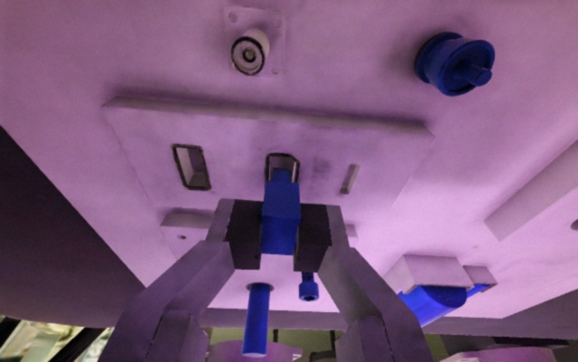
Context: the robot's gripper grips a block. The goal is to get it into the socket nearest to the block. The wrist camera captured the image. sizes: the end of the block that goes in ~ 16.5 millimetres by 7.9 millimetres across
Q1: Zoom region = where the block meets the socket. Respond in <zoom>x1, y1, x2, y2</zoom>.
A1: <zoom>240, 130, 370, 260</zoom>
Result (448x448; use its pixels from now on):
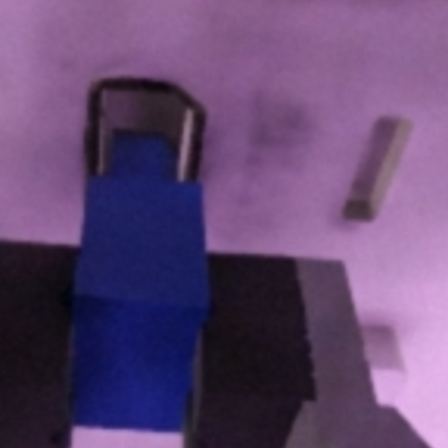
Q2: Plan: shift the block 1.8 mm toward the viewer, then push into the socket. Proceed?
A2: Yes. It's already straight, so go ahead.
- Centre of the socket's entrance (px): [142, 159]
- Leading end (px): [140, 183]
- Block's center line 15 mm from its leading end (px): [136, 279]
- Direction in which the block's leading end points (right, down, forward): [0.00, -0.67, 0.74]
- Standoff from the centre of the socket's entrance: 2.4 mm
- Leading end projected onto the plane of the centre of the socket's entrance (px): [141, 170]
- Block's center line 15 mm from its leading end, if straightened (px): [136, 280]
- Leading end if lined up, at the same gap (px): [142, 172]
